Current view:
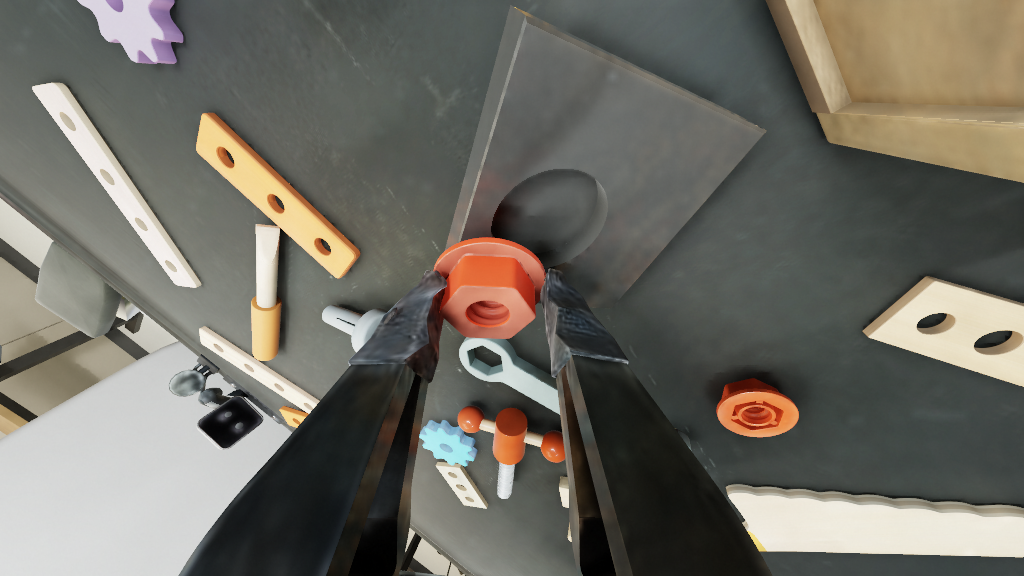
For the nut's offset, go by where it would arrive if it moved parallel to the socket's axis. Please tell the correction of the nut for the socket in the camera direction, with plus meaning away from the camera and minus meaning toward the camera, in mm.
-4 mm
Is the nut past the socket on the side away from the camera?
Yes
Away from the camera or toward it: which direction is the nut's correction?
Toward the camera.
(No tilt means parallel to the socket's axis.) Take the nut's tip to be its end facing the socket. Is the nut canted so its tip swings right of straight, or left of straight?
Right
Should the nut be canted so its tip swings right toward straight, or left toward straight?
Left
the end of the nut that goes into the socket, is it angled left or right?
right
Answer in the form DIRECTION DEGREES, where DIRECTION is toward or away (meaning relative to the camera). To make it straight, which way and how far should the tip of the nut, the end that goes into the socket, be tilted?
toward 3
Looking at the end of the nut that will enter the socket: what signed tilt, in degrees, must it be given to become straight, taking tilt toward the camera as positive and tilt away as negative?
3°
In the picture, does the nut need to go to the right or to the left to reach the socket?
It needs to go to the right.
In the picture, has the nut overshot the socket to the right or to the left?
It has overshot to the left.
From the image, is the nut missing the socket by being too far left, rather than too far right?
Yes
